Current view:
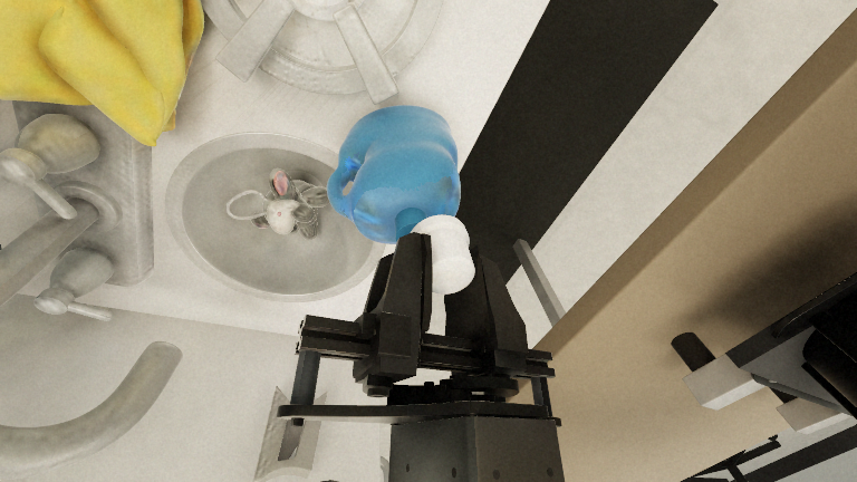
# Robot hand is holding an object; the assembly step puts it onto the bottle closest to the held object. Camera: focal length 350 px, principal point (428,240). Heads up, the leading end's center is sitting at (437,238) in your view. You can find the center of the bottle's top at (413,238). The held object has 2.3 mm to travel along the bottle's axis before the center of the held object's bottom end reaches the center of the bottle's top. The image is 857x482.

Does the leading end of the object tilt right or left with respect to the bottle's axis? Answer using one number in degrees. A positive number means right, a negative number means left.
-3.7
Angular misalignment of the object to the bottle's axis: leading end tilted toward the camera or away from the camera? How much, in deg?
2.5° toward
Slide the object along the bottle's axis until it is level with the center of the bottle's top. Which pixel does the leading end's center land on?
(436,235)
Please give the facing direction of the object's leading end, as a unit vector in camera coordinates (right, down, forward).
[-0.19, -0.63, 0.75]
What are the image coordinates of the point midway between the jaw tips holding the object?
(438,248)
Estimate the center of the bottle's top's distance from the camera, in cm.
15.1 cm
